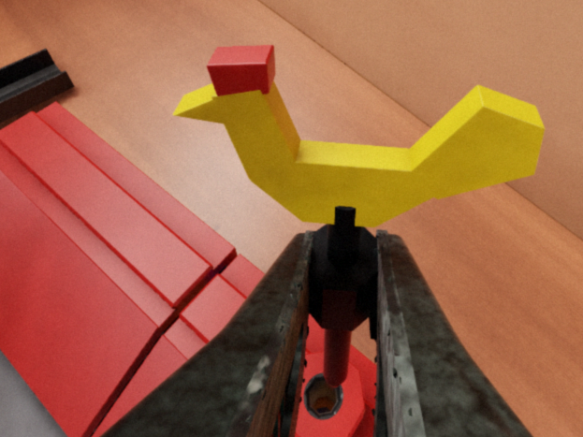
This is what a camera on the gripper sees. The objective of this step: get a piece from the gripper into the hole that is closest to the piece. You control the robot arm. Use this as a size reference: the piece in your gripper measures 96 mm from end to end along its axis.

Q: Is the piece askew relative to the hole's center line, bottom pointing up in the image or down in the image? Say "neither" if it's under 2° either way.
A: down
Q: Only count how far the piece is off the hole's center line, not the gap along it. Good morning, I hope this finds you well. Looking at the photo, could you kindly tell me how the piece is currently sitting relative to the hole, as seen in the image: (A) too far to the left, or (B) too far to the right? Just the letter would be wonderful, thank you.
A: B
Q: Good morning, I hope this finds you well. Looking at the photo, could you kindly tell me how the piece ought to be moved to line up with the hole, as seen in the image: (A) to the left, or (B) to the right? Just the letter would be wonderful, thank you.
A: A
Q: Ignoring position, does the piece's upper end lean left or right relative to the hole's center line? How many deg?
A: 0°
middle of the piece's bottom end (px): (334, 382)
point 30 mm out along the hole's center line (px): (322, 366)
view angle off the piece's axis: 21°
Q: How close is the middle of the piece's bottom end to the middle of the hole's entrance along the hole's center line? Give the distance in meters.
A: Can't tell exactly when looking along the axis: probably 0.0150 to 0.0320 m. A look from the side would settle it.
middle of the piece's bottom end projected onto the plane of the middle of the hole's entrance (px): (333, 398)
